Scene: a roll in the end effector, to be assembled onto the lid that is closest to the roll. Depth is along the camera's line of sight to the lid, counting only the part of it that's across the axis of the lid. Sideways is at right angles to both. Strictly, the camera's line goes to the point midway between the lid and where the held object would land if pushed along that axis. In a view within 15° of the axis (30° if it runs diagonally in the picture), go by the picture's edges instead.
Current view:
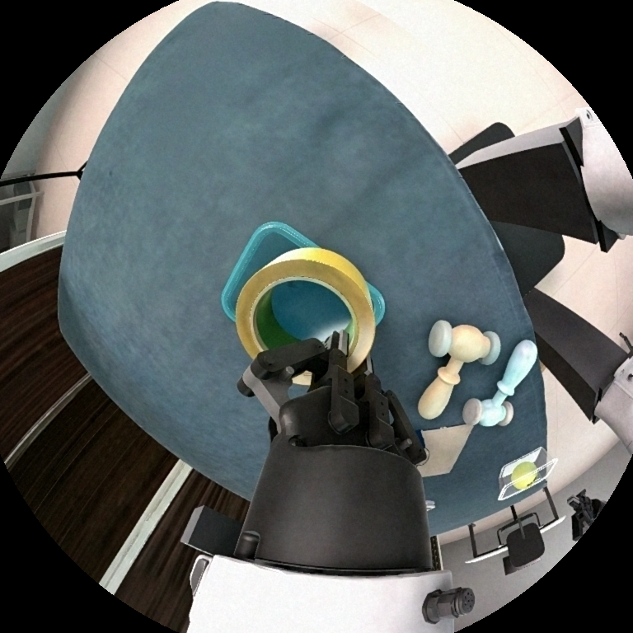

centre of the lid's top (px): [297, 307]
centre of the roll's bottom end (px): [311, 305]
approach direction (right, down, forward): [0.13, -0.42, 0.90]
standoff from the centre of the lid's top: 5 mm
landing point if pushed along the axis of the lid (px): [312, 303]
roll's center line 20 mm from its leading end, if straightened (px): [308, 315]
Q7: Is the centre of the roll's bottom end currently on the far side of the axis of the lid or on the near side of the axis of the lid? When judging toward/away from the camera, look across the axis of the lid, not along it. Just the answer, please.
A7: near side
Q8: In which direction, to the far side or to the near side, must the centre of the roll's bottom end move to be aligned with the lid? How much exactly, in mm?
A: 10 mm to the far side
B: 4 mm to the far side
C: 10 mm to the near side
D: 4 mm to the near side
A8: A
